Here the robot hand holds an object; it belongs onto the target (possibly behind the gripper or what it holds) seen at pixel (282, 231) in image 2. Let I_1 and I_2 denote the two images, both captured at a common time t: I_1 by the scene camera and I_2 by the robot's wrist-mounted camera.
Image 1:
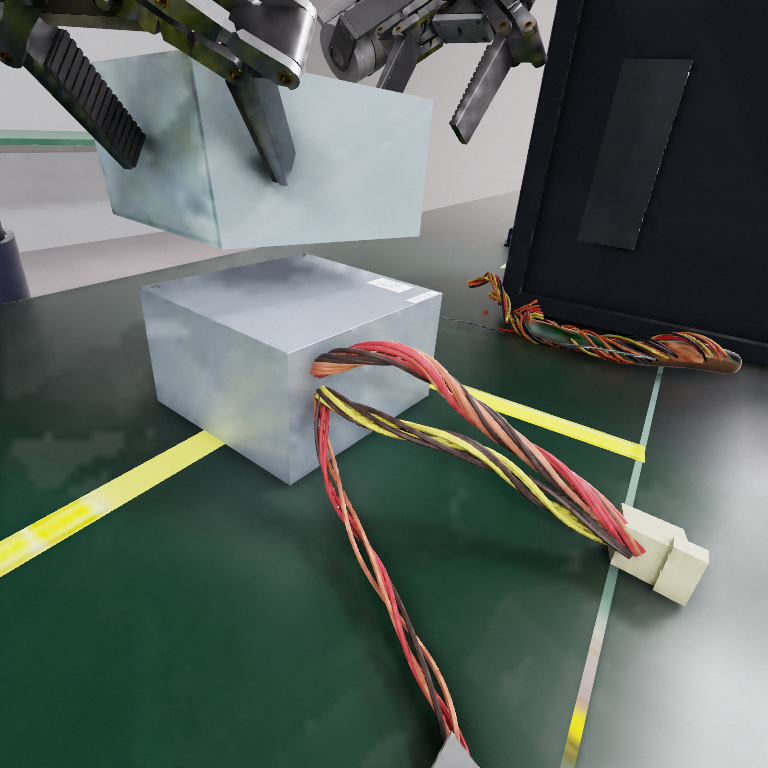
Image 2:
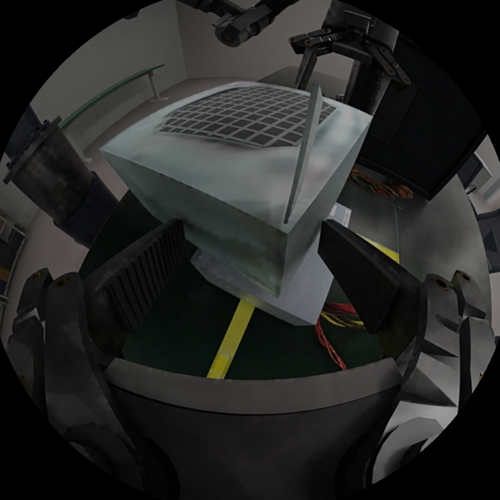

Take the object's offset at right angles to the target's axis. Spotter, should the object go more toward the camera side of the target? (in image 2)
Yes

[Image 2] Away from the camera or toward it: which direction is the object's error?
Away from the camera.

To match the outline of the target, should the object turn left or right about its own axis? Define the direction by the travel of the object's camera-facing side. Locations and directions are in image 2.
Right

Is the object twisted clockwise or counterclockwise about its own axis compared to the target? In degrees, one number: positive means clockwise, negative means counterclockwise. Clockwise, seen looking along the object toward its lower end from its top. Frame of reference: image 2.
6

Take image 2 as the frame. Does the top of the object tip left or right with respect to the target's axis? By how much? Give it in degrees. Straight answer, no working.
Left, 1°

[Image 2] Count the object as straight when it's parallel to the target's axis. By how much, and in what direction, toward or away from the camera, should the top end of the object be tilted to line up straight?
4° toward the camera

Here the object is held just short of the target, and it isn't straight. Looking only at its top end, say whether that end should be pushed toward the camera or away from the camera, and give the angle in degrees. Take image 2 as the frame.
Toward the camera, 4°

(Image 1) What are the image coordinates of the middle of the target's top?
(299, 289)

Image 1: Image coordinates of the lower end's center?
(269, 225)

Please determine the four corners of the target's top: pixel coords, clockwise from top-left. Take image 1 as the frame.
(137, 286), (305, 252), (443, 292), (287, 353)

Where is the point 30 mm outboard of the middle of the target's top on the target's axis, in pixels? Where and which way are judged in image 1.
(298, 245)

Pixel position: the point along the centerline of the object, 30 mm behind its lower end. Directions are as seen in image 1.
(268, 179)

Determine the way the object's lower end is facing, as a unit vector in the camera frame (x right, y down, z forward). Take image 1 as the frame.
[-0.08, 0.91, 0.41]

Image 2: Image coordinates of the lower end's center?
(254, 191)

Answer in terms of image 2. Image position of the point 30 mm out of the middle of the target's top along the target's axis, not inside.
(287, 215)

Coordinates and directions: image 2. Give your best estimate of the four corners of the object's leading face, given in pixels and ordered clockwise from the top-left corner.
(150, 213), (241, 140), (345, 182), (281, 302)

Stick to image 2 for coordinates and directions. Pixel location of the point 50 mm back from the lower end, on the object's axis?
(255, 146)

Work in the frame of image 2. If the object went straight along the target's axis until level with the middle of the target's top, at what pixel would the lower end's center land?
(254, 212)

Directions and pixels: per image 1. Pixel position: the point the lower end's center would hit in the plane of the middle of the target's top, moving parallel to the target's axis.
(270, 275)
